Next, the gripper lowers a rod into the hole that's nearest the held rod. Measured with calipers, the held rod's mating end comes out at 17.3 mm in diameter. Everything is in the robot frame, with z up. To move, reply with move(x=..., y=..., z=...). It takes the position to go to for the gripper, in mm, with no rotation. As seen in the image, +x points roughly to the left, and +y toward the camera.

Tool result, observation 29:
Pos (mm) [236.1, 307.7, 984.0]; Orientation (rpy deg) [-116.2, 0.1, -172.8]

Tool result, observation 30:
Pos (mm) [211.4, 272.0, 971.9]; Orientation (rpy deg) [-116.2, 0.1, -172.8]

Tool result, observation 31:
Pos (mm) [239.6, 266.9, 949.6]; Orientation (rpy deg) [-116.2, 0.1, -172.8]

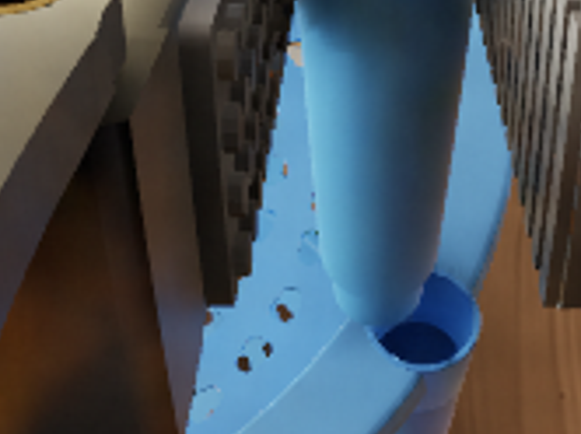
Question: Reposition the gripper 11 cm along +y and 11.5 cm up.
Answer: move(x=239.6, y=376.9, z=1064.6)

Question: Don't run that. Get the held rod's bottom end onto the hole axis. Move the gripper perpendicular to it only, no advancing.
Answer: move(x=230.2, y=271.4, z=949.6)
